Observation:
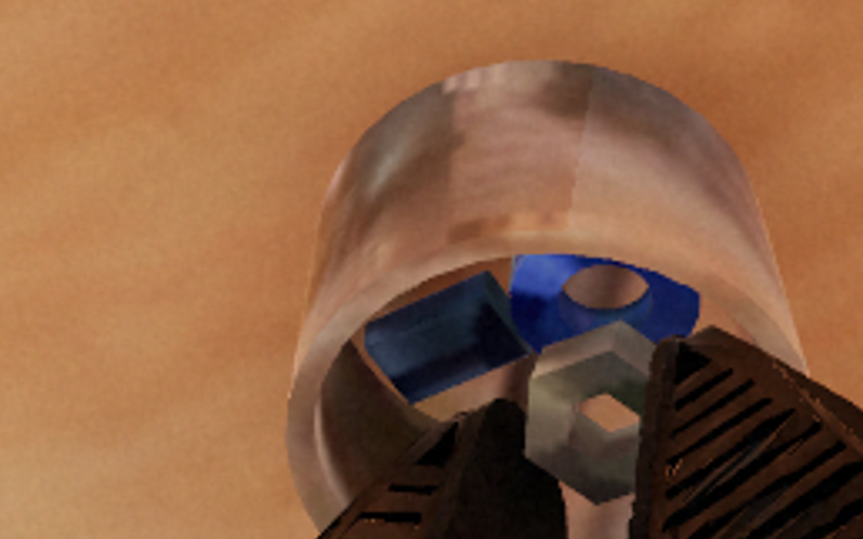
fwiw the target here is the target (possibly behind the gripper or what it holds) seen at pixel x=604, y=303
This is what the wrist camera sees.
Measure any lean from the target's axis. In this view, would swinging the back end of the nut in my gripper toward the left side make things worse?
Yes
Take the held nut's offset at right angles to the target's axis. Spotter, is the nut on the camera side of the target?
Yes
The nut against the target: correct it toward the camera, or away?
away
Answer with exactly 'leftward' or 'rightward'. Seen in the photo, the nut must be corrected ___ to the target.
leftward
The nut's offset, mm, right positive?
0.8 mm
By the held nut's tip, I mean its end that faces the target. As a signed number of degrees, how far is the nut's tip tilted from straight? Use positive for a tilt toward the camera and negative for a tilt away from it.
-14°
